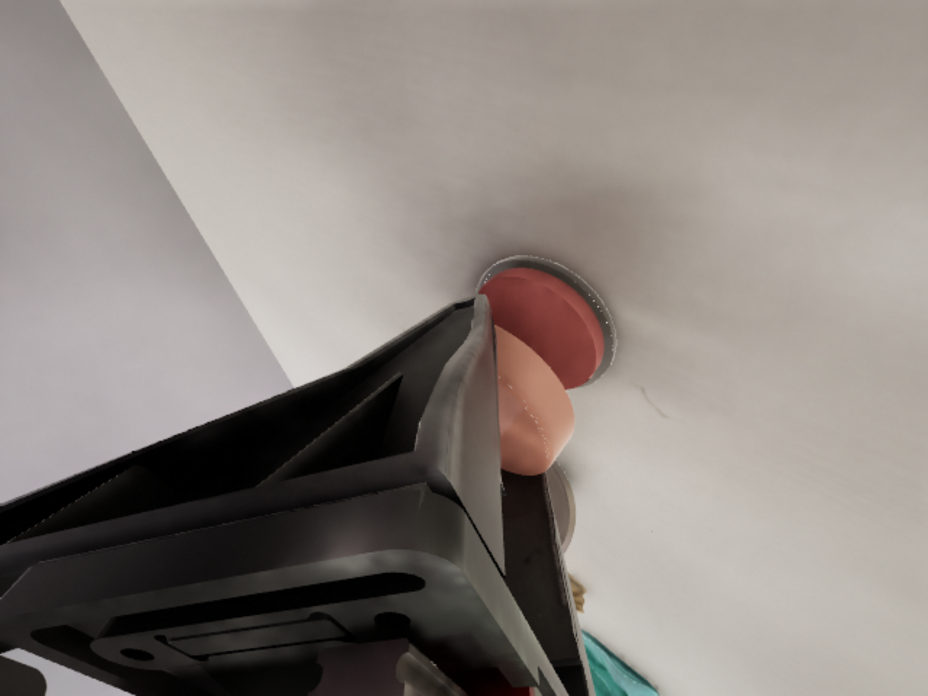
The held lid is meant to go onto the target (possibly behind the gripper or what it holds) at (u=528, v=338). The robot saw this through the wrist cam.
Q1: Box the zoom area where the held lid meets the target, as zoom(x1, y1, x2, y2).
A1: zoom(370, 180, 670, 480)
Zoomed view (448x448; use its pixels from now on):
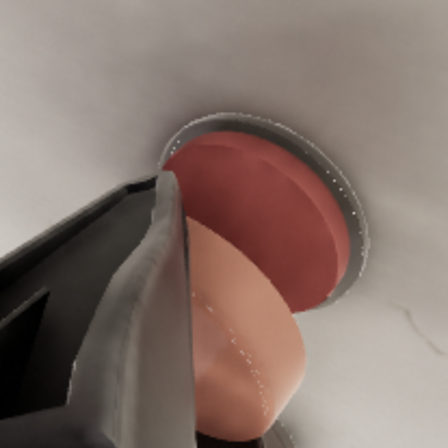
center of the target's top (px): (237, 236)
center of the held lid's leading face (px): (191, 308)
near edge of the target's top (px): (289, 176)
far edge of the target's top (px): (200, 280)
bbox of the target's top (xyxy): [154, 144, 338, 315]
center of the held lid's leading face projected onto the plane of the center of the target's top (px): (235, 258)
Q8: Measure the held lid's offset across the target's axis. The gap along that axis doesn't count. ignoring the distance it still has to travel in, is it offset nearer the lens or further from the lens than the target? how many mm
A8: further from the lens, 7 mm
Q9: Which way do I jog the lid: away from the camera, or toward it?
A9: toward
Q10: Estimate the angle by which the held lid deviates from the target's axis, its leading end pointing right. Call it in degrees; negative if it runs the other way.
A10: +1
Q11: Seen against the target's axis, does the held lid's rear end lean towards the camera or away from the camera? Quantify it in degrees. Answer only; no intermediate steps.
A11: 1° away
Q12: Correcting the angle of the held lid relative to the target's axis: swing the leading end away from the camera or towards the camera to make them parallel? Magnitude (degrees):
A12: 1° away
